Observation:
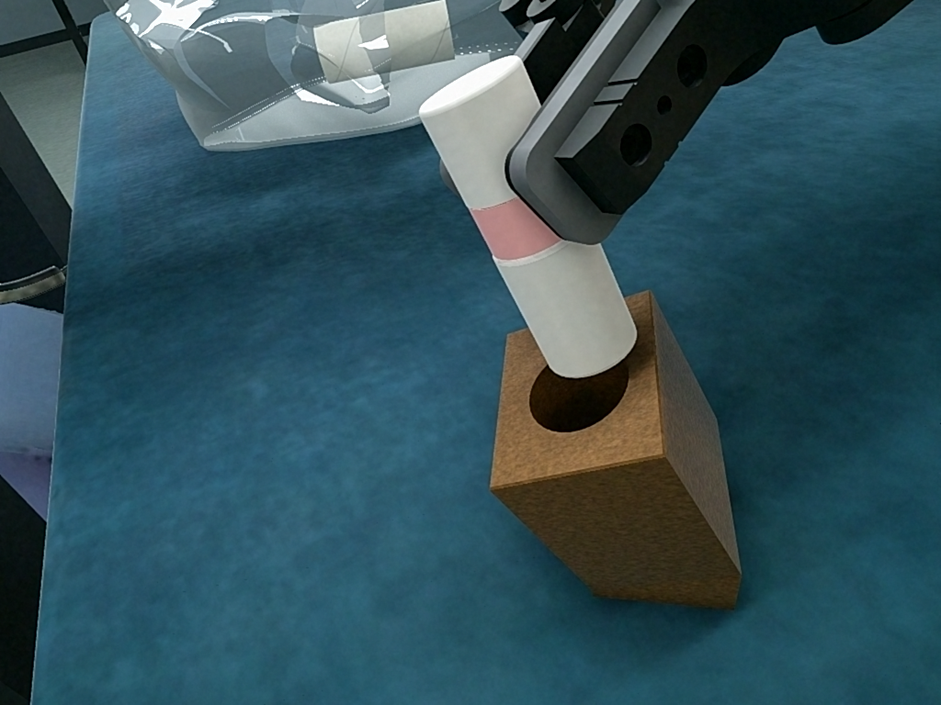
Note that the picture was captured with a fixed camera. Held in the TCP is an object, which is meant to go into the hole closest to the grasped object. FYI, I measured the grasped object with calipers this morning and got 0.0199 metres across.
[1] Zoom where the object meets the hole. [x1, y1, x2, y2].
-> [270, 0, 770, 500]
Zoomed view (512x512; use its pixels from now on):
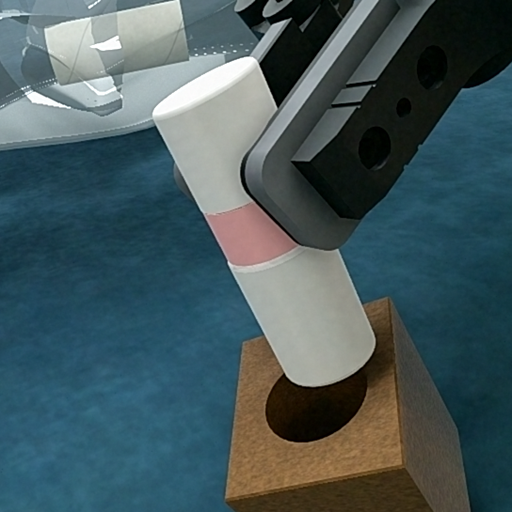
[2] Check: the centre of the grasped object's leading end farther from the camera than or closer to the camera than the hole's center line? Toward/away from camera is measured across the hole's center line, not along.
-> farther
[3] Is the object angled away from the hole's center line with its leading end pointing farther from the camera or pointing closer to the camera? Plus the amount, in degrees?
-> closer, 10°
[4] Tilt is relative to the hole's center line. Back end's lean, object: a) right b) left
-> a
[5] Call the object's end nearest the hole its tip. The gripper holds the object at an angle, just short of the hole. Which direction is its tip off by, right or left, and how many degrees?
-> Left, 7 degrees
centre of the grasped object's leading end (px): (330, 357)
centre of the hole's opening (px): (314, 395)
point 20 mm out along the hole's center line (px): (272, 336)
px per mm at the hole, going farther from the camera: 3.4
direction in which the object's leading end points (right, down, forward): [0.45, 0.76, 0.48]
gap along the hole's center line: 4.7 mm
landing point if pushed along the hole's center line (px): (339, 370)
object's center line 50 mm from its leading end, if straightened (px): (209, 170)
